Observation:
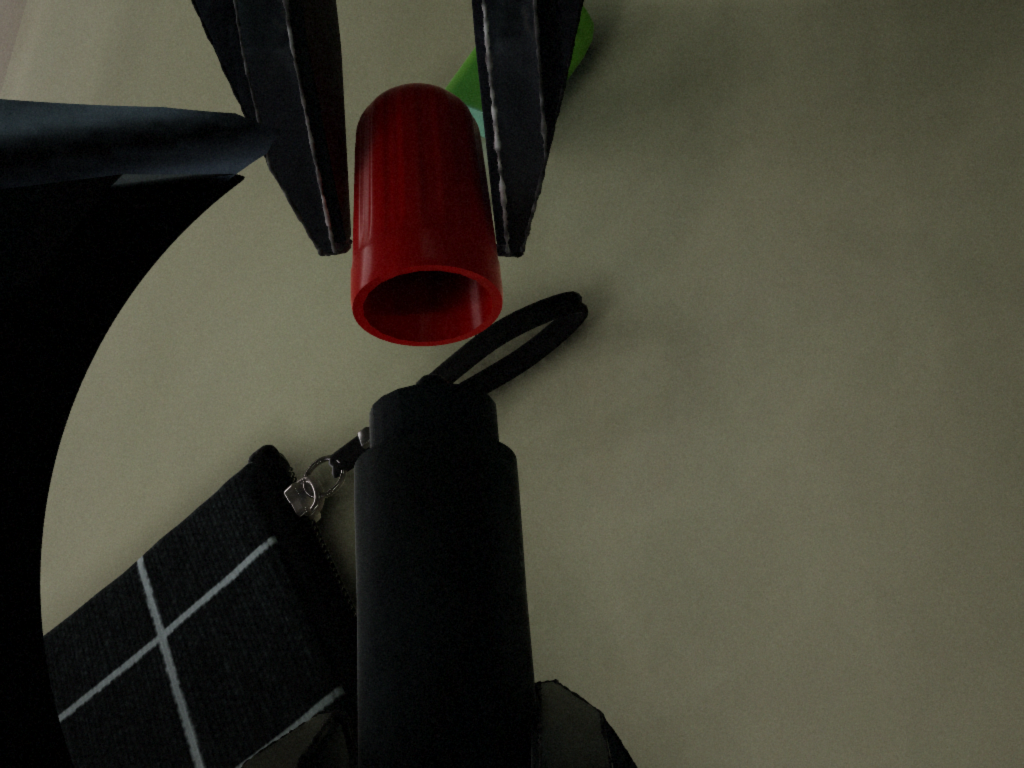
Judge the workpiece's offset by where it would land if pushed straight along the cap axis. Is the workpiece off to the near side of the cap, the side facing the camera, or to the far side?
near
